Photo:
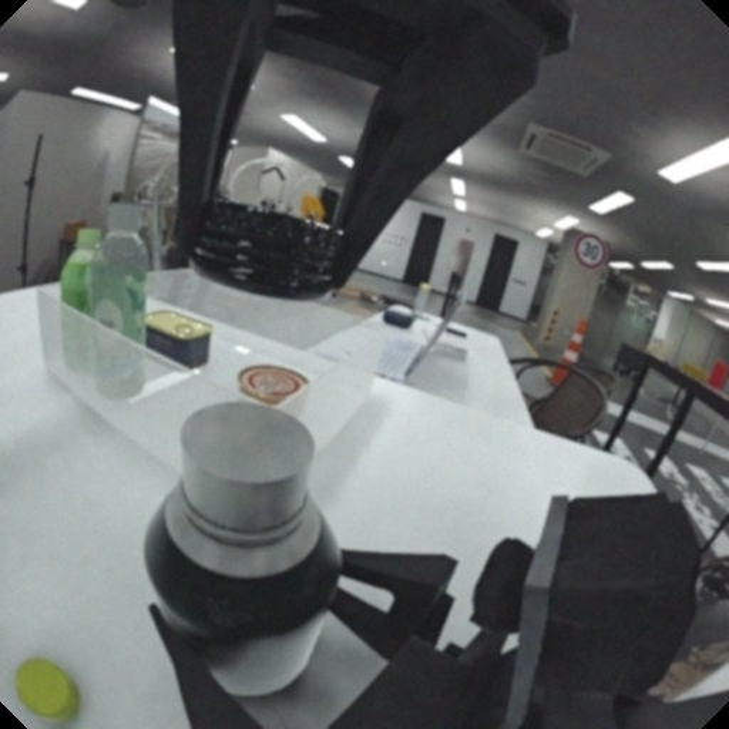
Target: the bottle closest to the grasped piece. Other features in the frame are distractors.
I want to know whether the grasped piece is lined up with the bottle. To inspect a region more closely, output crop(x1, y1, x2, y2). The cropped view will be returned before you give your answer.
crop(0, 30, 450, 480)
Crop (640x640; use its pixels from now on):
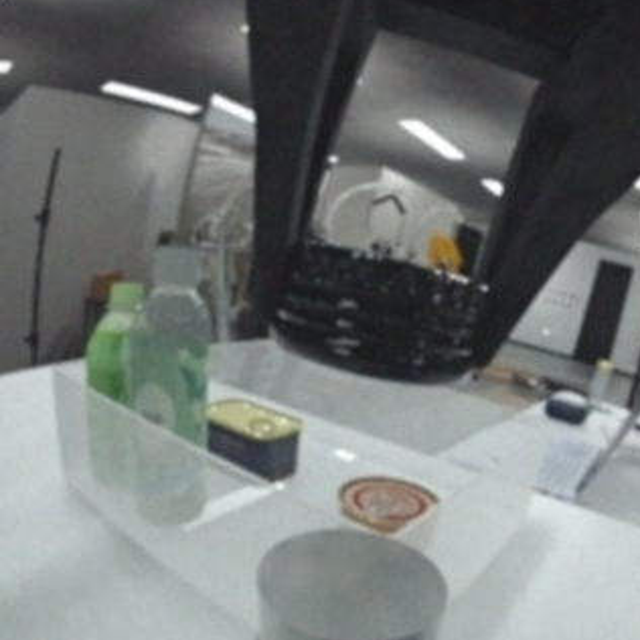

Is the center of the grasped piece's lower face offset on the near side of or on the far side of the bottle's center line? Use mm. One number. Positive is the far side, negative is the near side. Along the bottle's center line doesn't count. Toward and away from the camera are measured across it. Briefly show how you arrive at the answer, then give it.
Bottom at (368, 358), bottle at (353, 577)
Gap along the axis ≈ 33.7 mm
Pushed straight on, it lands at (347, 517)
Its miss has a component of 57.9 px to the far side
Scale that way ≈ 2.71 px/mm
Offset = 57.9 / 2.71 = 21.4 mm
Answer: 21.4

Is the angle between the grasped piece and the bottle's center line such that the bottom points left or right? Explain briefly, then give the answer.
Bottom at (368, 358)
10 mm back along its center line: (382, 306)
If it were straight, that would be at (378, 305)
The difference has a component of 3.9 px right
At about 5.37 px/mm, that's 3.9 / 5.37 = 0.7 mm
Its rear end leans asin(0.7 / 10) = 4° that way, so its bottom points left
Answer: left

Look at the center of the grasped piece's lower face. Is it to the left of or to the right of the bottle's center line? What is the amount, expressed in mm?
left, 2.1 mm

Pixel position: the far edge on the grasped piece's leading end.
(372, 343)

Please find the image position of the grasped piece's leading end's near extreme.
(363, 379)
